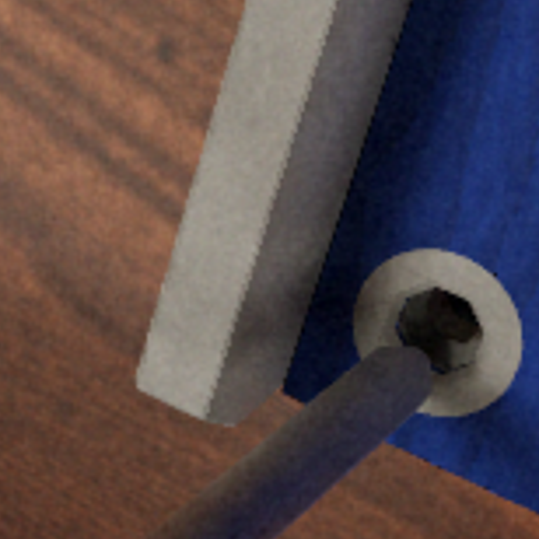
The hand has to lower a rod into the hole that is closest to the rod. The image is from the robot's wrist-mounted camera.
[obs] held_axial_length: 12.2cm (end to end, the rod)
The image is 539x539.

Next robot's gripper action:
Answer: Shift the rod 1 mm to the right and 2 mm toward the top of the picture. Then slide it straight in.
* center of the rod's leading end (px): (416, 363)
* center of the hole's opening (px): (435, 333)
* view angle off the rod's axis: 29.0°
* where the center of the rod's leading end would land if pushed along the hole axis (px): (425, 353)
